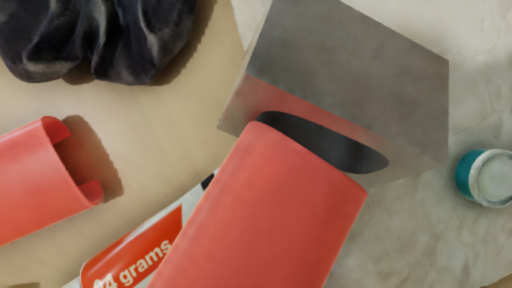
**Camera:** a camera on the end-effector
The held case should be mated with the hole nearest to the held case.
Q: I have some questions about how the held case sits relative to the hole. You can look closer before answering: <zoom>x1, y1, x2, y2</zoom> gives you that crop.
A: <zoom>160, 38, 410, 288</zoom>
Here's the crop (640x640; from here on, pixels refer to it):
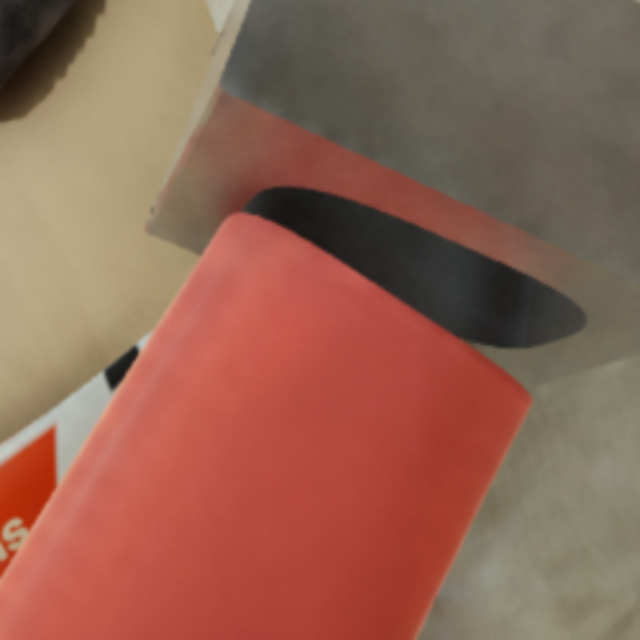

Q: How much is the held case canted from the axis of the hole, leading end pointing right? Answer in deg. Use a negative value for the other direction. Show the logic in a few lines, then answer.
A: Leading end at [372, 314]
30 mm back along its center line: [245, 543]
If it were straight, that would be at [311, 572]
The difference has a component of 71.3 px left
At about 9.63 px/mm, that's 71.3 / 9.63 = 7.4 mm
Its tail end leans asin(7.4 / 30) = 14° that way, so its leading end points right
Final answer: +14

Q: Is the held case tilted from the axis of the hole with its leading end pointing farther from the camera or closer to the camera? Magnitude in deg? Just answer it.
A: closer, 1°

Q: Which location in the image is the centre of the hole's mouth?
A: [409, 274]

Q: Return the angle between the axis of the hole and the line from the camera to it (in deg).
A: 62°

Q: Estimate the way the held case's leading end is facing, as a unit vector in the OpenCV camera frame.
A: [0.51, -0.79, 0.34]

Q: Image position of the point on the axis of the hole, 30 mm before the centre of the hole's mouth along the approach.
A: [354, 525]

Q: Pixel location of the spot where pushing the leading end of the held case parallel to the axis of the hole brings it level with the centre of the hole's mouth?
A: [381, 275]

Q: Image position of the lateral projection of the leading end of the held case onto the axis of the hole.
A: [401, 314]
